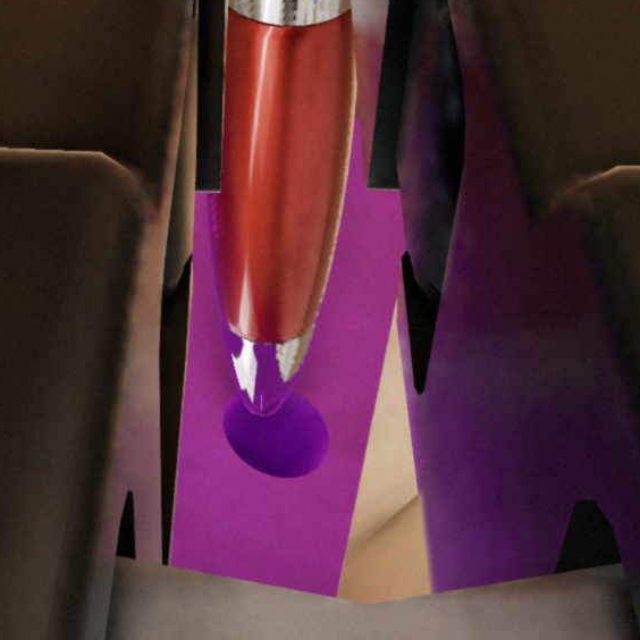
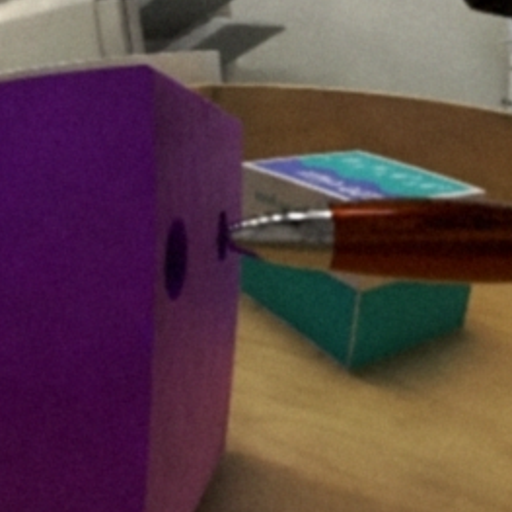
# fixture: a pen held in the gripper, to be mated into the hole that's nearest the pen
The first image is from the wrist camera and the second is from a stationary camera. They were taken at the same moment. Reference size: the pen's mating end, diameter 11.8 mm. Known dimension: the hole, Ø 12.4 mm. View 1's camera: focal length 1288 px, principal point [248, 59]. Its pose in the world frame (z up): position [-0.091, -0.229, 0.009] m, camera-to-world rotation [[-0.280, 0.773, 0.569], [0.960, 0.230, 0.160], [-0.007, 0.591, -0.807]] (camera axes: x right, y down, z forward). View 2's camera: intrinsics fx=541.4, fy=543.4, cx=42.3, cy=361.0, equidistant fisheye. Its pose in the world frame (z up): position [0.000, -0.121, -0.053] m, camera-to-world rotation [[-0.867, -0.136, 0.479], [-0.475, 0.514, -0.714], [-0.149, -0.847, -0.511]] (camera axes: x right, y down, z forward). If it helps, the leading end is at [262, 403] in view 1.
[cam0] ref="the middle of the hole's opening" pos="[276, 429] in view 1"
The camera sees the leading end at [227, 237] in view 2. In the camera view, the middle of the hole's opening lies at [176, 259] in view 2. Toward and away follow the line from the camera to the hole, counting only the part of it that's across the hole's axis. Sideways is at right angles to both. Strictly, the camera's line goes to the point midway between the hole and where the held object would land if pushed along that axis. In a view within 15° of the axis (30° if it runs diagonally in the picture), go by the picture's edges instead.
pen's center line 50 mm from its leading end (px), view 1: [289, 16]
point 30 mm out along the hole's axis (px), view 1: [365, 243]
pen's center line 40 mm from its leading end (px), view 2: [469, 242]
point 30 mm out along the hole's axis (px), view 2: [380, 280]
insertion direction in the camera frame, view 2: [-0.87, -0.14, 0.48]
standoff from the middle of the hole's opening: 7.0 mm
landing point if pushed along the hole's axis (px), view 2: [182, 234]
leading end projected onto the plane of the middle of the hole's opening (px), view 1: [244, 443]

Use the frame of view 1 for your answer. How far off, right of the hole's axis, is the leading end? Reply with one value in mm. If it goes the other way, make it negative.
-2.5

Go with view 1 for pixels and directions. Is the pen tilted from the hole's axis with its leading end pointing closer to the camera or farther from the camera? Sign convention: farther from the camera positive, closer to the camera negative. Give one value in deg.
5

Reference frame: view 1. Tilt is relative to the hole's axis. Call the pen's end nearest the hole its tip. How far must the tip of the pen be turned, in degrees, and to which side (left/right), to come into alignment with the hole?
13 degrees, left

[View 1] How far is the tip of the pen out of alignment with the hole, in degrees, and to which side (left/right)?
13 degrees, right

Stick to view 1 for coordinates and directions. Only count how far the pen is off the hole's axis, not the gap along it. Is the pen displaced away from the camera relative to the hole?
No
